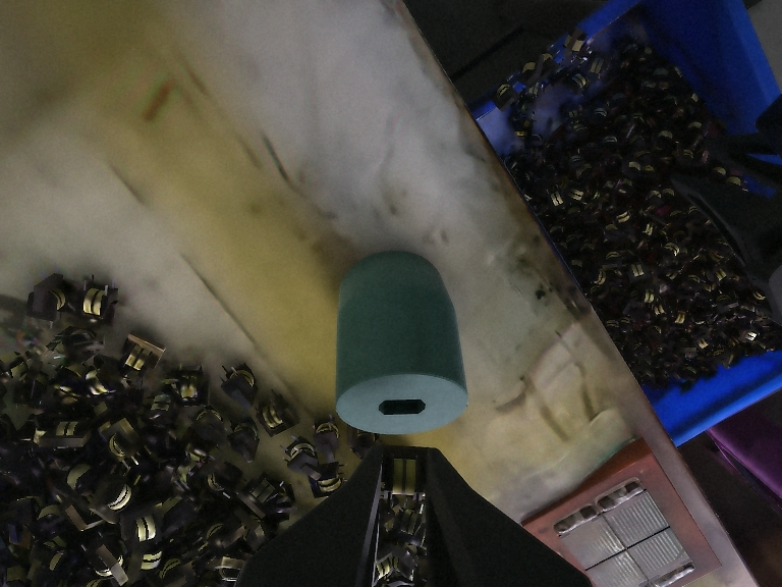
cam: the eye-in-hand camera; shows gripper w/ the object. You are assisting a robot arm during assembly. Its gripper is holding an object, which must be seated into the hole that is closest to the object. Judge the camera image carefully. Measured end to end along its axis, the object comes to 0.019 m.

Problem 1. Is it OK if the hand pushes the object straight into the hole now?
No. Swing the object's back end 5° to the right and 4° nearer to the camera, pivoting on its leading end. Move the object 0.0054 m further from the camera. Then push it straight in.

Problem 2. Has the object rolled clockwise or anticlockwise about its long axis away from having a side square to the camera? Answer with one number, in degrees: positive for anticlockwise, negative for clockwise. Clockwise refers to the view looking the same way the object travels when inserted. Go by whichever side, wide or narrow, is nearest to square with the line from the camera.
-2
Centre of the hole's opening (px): [402, 407]
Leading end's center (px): [404, 447]
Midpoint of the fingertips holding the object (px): [404, 463]
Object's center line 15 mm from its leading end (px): [402, 497]
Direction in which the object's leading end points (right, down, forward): [0.05, -0.83, 0.56]
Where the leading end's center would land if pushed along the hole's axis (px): [401, 399]
